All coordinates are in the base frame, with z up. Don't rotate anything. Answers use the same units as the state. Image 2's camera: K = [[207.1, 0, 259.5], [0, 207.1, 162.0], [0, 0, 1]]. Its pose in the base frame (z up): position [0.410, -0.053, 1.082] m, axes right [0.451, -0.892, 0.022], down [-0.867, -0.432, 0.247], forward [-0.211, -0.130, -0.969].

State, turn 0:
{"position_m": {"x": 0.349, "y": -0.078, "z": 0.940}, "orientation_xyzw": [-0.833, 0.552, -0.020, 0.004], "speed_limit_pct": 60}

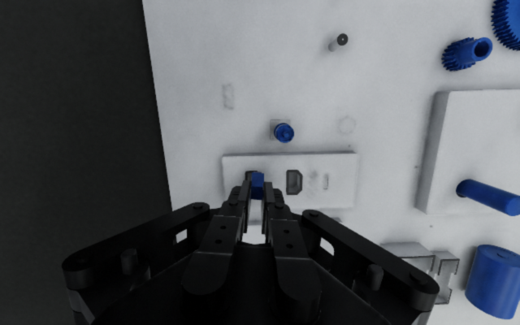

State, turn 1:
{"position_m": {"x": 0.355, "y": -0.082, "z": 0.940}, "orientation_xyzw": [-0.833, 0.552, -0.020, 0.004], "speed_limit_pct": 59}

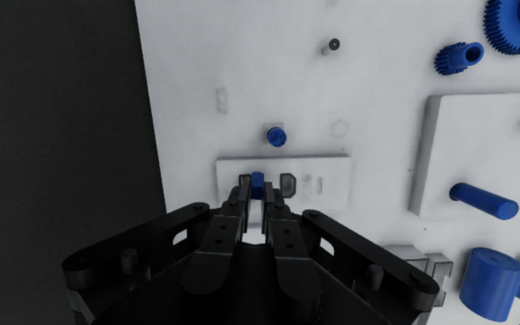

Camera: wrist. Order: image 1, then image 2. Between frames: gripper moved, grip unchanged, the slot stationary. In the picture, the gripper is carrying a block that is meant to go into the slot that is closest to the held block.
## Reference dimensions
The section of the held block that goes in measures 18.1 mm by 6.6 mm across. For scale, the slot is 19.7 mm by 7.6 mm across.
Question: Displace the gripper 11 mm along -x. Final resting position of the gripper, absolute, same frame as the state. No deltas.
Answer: {"x": 0.344, "y": -0.082, "z": 0.940}
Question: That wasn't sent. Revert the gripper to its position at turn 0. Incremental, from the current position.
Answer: {"x": -0.006, "y": 0.004, "z": 0.000}
